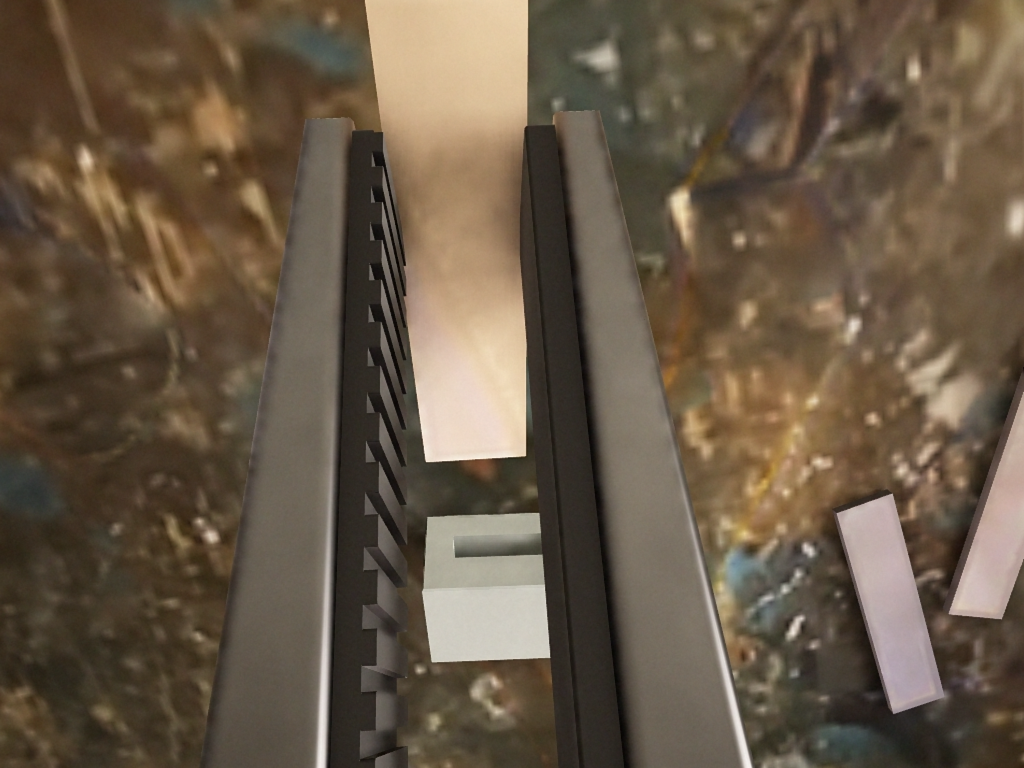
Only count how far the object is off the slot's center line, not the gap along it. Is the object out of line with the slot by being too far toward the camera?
Yes
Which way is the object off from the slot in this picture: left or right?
left
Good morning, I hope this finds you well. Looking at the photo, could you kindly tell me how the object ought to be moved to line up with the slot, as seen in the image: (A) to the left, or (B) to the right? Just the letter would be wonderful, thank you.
B
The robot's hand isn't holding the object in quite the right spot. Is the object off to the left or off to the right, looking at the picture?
It's off to the left.
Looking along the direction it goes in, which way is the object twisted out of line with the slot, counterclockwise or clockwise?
It's twisted 3° counterclockwise out of line.
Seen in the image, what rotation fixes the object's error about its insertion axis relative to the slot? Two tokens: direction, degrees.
clockwise 3
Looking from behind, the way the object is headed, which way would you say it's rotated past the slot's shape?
Counterclockwise.
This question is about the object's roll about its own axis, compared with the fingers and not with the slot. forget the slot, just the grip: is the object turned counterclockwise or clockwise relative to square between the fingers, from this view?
counterclockwise
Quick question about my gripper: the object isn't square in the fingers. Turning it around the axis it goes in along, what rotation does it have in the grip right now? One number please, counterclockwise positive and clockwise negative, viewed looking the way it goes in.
2°
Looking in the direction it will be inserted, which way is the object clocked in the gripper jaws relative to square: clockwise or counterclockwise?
Counterclockwise
